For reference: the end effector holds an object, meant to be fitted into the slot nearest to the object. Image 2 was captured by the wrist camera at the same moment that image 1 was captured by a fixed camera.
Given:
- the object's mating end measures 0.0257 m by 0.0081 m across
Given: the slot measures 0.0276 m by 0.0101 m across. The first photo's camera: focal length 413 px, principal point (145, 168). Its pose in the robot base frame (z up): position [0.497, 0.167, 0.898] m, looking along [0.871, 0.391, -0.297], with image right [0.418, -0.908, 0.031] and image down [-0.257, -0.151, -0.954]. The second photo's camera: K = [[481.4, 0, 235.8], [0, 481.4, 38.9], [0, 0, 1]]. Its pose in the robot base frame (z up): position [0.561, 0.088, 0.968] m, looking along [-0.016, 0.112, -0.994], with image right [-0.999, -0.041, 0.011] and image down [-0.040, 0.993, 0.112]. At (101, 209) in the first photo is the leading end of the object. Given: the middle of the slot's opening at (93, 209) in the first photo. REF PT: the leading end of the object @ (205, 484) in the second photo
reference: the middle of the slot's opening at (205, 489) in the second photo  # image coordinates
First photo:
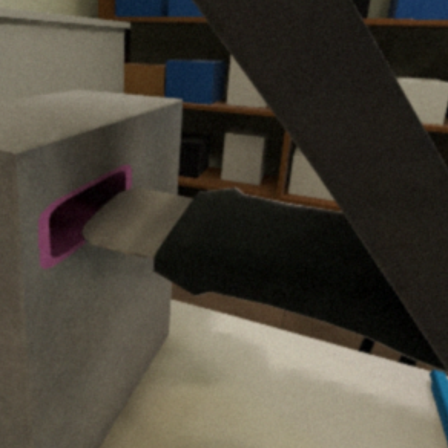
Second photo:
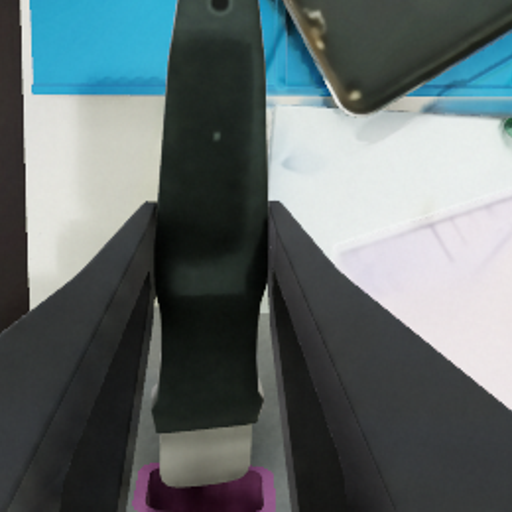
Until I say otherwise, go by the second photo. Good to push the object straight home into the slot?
No. Twist the object 8 degrees clockwise, as seen from its tail end. Then guide it straight in.
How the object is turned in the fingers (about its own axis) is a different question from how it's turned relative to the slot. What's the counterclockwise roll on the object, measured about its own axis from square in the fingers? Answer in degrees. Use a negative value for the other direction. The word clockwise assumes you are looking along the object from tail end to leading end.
6
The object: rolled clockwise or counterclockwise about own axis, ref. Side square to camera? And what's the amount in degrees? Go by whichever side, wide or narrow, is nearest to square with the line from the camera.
counterclockwise, 6 degrees
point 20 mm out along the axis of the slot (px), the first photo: (189, 230)
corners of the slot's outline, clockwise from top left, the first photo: (48, 209), (126, 167), (125, 209), (50, 264)
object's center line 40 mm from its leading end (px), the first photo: (321, 258)
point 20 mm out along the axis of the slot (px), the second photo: (208, 413)
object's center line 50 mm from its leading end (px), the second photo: (210, 285)
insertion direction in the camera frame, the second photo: [-0.04, 0.99, 0.11]
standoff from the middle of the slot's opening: 1.8 mm
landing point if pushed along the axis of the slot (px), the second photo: (205, 490)
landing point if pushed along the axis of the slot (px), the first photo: (93, 207)
